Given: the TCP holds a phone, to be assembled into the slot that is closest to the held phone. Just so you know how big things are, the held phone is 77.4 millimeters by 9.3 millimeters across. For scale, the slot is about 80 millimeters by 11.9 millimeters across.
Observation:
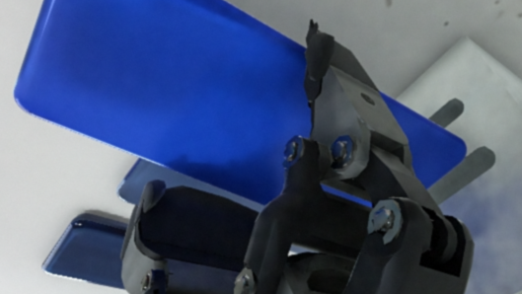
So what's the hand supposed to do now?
Swing the phone's tail end 6° to the near side, pivoting on its leading end. Move the phone 0.0038 m to the near side. Then slide it straight in.

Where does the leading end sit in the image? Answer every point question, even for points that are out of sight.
(412, 198)

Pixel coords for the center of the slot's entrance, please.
(423, 202)

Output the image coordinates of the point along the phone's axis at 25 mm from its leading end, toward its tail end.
(371, 179)

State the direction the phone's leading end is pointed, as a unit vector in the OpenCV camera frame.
[0.82, 0.42, 0.39]

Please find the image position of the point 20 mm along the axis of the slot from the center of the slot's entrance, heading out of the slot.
(393, 189)

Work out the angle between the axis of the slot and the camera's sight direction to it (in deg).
43

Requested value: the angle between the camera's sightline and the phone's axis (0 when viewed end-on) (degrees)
49

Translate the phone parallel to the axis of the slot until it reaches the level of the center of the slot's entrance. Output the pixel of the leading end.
(417, 200)

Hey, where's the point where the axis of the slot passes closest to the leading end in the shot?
(418, 200)

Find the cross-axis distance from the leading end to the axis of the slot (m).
0.0038
